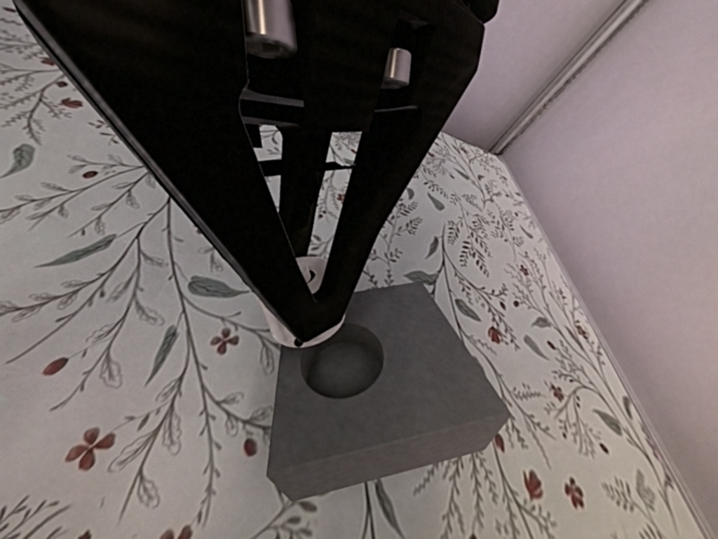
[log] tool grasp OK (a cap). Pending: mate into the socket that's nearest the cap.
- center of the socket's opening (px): (342, 355)
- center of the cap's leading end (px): (308, 316)
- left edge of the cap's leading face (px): (270, 326)
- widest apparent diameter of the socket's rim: 85 px
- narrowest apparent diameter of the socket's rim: 74 px
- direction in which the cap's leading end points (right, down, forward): [0.10, 0.83, 0.55]
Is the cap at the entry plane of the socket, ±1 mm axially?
no
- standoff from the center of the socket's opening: 6.1 mm
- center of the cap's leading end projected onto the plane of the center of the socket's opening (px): (311, 327)
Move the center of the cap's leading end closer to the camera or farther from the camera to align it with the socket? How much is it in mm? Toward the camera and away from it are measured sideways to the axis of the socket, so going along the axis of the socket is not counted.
closer, 16.2 mm
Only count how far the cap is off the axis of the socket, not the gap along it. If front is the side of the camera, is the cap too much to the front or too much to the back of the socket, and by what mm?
Too much to the back, 16.2 mm.
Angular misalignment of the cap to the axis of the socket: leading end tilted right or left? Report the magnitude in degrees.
right, 2°
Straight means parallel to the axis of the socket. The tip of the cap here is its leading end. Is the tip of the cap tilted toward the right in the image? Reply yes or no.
yes
